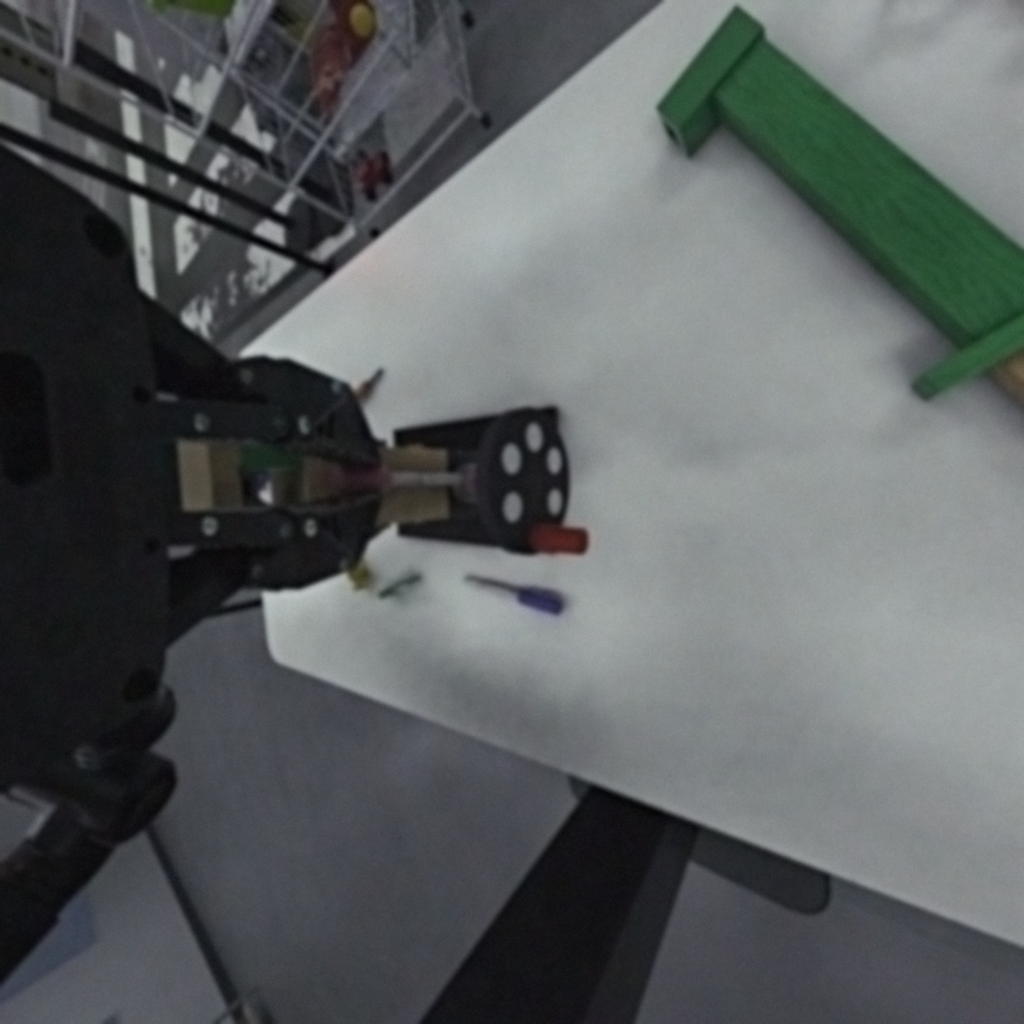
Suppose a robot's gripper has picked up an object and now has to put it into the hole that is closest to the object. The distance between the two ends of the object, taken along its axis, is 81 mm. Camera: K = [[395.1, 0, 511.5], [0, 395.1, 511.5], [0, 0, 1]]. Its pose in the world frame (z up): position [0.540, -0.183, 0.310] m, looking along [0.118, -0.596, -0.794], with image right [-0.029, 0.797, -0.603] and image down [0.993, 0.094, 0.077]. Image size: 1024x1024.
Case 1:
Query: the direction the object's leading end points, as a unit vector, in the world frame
[0.01, 0.02, -1.00]
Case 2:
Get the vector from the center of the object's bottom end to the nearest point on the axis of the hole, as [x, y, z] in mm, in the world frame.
[2.9, 2.1, 0.0]
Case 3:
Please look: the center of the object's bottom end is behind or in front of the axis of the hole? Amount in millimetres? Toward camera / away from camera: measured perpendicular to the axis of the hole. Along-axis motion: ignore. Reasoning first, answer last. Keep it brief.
Leading end at [462, 478], hole at [475, 483]
Gap along the axis ≈ 9.4 mm
Pushed straight in, it lands at [473, 478]
Its miss has a component of 2.3 px away from the viewer
Scale that way ≈ 1.16 px/mm
Offset = 2.3 / 1.16 = 2.0 mm
Answer: 2.0 mm behind
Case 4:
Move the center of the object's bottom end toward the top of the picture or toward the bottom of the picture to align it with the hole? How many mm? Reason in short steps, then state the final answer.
Leading end at [462, 478], hole at [475, 483]
Gap along the axis ≈ 9.4 mm
Pushed straight in, it lands at [473, 478]
Its miss has a component of 4.7 px toward the top of the picture
Scale that way ≈ 1.57 px/mm
Offset = 4.7 / 1.57 = 3.0 mm
Answer: 3.0 mm down
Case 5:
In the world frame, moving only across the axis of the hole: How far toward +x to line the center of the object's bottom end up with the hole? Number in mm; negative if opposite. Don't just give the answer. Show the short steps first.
Move toward the bottom of the picture ≈ 3.0 mm, along [1.00, 0.06, 0.00]
Move away from the viewer ≈ -2.0 mm, along [0.06, -1.00, 0.00]
x: 3.0 × 1.0 + -2.0 × 0.06 = 2.9 mm
Answer: 2.9
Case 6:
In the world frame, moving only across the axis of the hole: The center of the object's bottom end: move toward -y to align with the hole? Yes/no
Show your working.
Move toward the bottom of the picture ≈ 3.0 mm, along [1.00, 0.06, 0.00]
Move away from the viewer ≈ -2.0 mm, along [0.06, -1.00, 0.00]
y: 3.0 × 0.06 + -2.0 × -1.0 = 2.2 mm
Answer: No
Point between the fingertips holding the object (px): [369, 478]
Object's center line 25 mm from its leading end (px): [431, 478]
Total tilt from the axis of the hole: 1 deg
